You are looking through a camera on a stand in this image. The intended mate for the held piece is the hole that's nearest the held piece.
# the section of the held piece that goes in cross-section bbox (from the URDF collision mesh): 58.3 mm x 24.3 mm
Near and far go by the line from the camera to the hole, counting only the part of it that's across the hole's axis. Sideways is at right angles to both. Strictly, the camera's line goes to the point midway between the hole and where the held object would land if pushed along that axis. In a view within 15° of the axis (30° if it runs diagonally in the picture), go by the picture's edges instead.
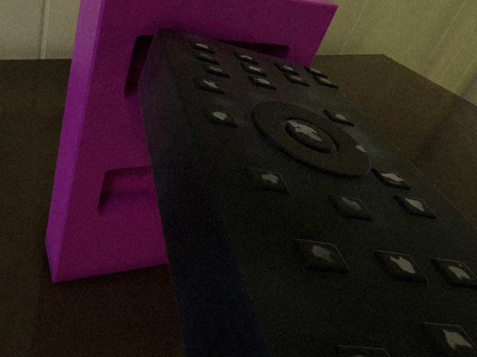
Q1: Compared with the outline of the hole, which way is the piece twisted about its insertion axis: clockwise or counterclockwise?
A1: It's twisted clockwise.
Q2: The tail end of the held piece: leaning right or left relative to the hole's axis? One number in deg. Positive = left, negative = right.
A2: 7
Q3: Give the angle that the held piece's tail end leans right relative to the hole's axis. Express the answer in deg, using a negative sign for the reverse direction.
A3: -7
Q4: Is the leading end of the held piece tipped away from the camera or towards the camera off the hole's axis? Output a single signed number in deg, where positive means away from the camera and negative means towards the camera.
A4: 12
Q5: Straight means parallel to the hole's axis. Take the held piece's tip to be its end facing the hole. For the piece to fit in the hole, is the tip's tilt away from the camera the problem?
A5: Yes
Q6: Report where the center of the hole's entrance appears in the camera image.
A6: (209, 73)
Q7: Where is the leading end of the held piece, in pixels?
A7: (228, 77)
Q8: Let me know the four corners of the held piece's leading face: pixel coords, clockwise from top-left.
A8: (161, 23), (314, 66), (284, 121), (139, 88)
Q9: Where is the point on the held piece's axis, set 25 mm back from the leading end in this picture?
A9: (251, 118)
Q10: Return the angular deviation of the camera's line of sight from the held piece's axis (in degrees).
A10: 32
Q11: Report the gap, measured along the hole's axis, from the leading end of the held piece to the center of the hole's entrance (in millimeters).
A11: 7
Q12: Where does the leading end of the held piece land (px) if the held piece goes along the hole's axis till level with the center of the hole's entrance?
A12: (217, 66)
